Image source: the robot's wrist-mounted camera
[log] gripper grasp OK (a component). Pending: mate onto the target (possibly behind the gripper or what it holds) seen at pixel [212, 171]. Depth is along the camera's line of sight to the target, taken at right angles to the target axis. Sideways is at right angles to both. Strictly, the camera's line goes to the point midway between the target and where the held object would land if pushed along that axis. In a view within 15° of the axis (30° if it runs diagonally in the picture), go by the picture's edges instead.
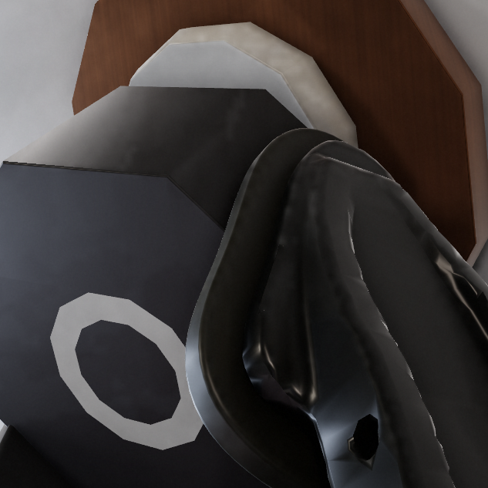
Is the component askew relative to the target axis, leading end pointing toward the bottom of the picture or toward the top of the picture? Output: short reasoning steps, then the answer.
Leading end at [220, 260]
20 mm back along its center line: [157, 336]
If it were straight, that would be at [135, 309]
The difference has a component of 33.2 px toward the bottom of the picture
At about 7.22 px/mm, that's 33.2 / 7.22 = 4.6 mm
Its rear end leans asin(4.6 / 20) = 13° that way, so its leading end points toward the top of the picture
Answer: up

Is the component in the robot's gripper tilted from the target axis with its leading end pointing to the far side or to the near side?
far side

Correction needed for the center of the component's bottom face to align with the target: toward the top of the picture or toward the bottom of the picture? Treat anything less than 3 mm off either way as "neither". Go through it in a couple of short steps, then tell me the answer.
Leading end at [220, 260], target at [212, 171]
Gap along the axis ≈ 7.6 mm
Pushed straight on, it lands at [247, 245]
Its miss has a component of 81.9 px toward the bottom of the picture
Scale that way ≈ 5.94 px/mm
Offset = 81.9 / 5.94 = 13.8 mm
Answer: up

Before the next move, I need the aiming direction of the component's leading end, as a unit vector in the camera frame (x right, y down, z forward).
[0.45, -0.36, 0.82]

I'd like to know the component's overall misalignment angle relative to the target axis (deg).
14 degrees
